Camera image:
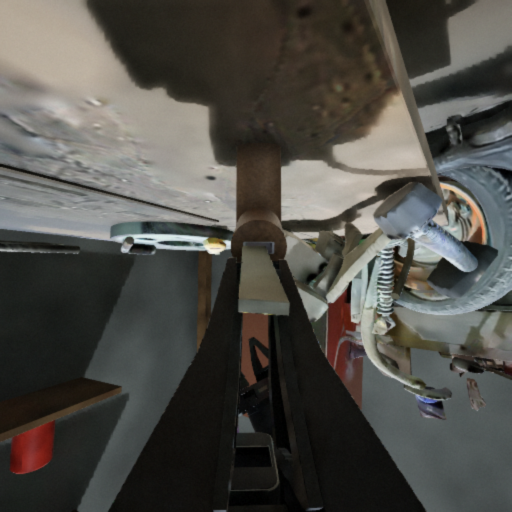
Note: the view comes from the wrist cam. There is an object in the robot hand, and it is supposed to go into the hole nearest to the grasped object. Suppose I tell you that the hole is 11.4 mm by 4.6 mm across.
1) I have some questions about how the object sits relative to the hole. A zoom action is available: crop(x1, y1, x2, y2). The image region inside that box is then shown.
crop(190, 210, 290, 310)
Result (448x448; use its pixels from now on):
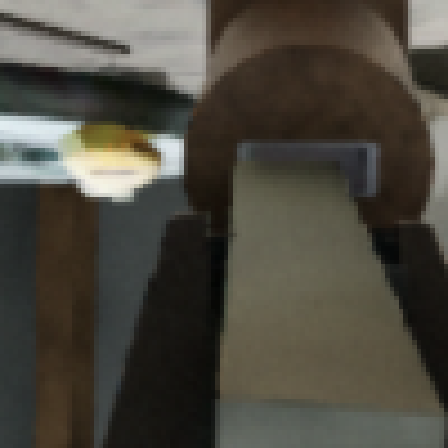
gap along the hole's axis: 2 mm
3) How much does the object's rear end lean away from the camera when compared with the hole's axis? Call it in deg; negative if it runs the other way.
-2
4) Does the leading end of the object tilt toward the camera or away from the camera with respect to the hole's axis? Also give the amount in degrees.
away, 2 deg
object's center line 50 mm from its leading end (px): (326, 422)
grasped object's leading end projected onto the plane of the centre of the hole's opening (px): (287, 171)
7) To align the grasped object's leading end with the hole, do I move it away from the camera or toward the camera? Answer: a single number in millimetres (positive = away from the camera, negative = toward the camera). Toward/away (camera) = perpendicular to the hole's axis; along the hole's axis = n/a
0
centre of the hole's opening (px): (307, 169)
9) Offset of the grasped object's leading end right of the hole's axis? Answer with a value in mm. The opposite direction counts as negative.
-2
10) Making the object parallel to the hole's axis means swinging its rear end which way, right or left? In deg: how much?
left, 3 deg
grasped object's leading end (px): (286, 179)
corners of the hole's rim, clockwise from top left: (246, 145), (369, 146), (368, 192), (247, 192)
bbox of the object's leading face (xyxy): [235, 158, 338, 198]
